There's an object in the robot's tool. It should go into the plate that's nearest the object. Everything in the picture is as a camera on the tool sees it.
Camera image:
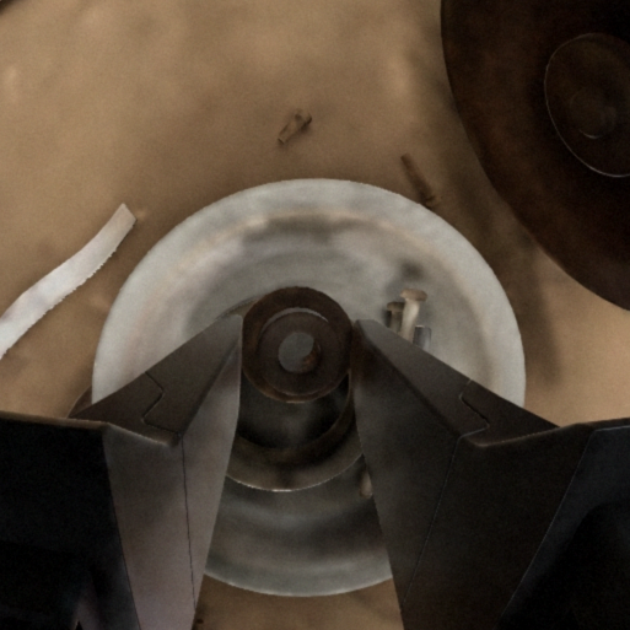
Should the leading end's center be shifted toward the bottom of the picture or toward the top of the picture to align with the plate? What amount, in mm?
16 mm down
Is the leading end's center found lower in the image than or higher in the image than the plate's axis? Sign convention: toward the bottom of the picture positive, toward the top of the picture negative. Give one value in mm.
-16
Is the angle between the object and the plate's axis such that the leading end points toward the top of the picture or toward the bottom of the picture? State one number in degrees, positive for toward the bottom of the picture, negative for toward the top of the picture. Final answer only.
0
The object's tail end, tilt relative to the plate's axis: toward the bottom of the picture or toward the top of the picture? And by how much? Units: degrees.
0 degrees
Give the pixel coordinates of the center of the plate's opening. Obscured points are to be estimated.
(317,410)
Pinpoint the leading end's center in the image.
(295,341)
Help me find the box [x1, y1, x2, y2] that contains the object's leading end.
[237, 284, 351, 396]
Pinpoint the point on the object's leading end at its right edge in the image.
(351,340)
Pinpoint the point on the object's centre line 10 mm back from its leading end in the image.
(298,350)
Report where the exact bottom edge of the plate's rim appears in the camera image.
(310,587)
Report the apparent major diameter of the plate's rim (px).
411
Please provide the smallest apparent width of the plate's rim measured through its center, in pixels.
388
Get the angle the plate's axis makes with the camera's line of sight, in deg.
18
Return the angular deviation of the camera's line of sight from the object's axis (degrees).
11
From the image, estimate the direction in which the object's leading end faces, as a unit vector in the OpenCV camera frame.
[0.01, -0.01, 1.00]
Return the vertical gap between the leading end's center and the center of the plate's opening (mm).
1
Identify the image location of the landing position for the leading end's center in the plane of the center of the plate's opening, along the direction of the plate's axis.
(294,340)
